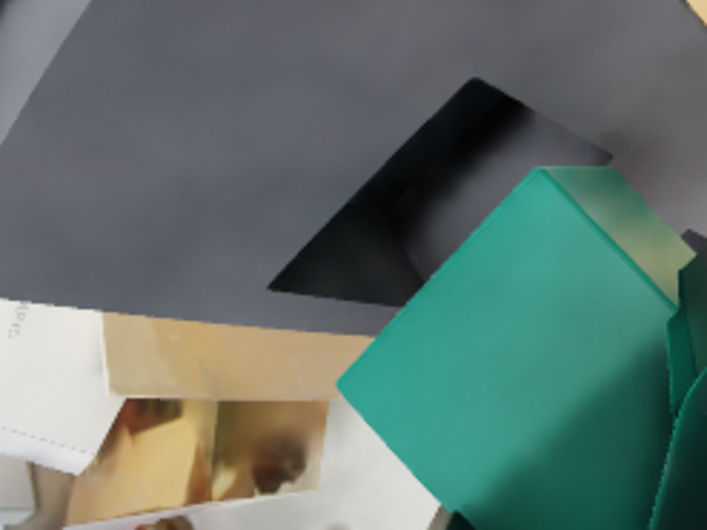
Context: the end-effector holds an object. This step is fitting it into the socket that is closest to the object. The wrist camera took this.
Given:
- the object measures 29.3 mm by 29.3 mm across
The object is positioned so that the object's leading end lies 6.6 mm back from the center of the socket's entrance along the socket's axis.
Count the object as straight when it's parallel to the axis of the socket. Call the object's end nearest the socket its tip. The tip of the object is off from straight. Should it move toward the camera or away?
away
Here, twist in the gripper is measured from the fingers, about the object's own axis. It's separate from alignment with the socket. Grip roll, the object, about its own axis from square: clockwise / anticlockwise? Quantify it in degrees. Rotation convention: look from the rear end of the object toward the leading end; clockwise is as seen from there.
1° clockwise
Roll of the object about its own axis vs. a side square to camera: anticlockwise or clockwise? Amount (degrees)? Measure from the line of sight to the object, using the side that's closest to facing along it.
20° anticlockwise
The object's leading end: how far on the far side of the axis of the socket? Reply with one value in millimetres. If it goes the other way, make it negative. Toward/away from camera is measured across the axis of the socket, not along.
-0.2
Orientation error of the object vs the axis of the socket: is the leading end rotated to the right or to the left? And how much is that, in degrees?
11° left
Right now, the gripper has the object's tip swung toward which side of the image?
Left
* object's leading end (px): [483, 263]
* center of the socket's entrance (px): [452, 217]
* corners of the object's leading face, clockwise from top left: [536, 162], [608, 163], [449, 328], [329, 385]
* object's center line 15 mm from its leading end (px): [582, 368]
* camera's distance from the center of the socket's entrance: 8.8 cm
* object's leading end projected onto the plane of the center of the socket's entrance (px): [454, 215]
